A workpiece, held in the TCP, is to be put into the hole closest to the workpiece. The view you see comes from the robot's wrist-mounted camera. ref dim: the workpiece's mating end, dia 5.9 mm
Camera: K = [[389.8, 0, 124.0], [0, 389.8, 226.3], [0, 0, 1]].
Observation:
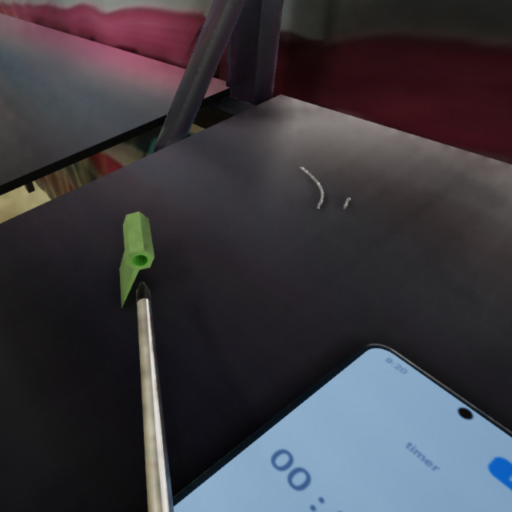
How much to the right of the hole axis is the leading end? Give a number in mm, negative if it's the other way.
-0.2

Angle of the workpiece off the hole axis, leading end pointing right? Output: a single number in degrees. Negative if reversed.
1

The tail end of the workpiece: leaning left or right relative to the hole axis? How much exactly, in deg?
Left, 1 degree

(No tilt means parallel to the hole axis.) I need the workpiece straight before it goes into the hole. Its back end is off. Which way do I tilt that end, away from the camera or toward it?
Away from the camera.

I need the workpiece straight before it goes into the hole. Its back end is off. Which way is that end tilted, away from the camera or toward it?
Toward the camera.

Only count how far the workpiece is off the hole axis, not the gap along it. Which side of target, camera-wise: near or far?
Near.

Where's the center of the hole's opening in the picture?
[140, 260]

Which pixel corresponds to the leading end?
[142, 282]

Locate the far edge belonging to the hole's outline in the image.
[140, 265]

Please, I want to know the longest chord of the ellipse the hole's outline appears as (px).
15 px

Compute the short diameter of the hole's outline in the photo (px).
11 px

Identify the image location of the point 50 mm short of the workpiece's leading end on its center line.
[148, 366]

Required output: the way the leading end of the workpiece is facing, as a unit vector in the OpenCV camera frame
[0.00, -0.41, 0.91]

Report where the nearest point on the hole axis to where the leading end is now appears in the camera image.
[143, 291]

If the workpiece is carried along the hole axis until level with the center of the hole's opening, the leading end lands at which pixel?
[138, 252]

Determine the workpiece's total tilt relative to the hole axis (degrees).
15 degrees
